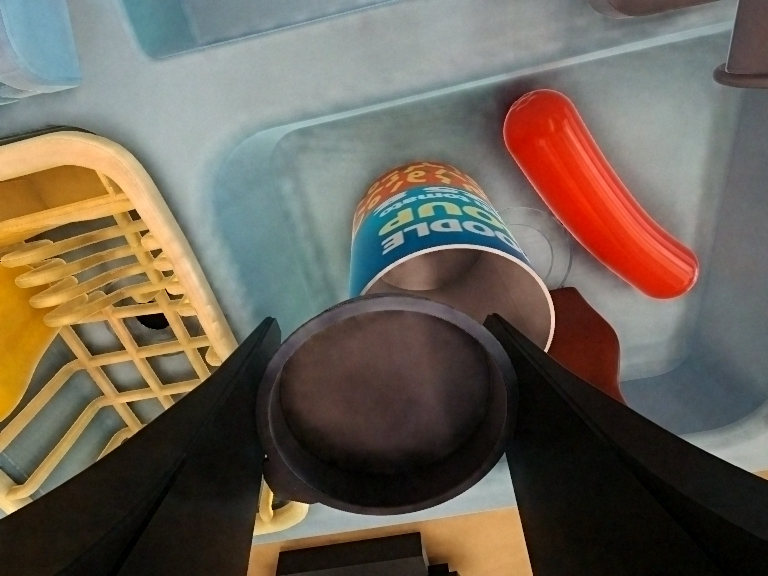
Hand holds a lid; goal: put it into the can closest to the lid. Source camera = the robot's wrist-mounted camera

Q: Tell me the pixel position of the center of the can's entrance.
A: (450, 338)
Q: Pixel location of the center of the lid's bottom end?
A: (386, 391)
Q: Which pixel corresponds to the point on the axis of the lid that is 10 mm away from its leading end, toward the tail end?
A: (389, 414)
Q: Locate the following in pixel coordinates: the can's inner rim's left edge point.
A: (351, 352)
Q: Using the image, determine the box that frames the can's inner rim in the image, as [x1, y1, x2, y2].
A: [350, 247, 551, 409]
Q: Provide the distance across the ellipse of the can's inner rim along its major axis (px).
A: 203 px
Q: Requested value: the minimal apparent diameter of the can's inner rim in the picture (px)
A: 159 px
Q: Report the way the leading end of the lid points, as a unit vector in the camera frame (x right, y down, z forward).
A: [-0.05, -0.38, 0.92]
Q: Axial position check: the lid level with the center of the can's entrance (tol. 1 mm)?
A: No
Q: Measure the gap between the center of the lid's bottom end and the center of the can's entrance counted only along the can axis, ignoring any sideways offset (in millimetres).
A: 15 mm
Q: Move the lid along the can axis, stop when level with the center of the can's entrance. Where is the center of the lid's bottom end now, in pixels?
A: (384, 355)
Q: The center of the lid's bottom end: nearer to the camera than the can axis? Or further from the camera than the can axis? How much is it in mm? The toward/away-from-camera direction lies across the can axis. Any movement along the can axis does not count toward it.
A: Further, 3 mm
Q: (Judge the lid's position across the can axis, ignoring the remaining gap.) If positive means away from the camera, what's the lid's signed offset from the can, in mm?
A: +3 mm
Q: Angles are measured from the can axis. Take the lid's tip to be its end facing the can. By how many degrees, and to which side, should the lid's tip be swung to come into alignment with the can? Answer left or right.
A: 3 degrees, right
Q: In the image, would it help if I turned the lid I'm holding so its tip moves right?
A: Yes
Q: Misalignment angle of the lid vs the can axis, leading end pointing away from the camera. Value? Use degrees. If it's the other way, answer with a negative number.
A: 9
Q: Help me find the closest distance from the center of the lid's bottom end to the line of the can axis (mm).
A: 20 mm
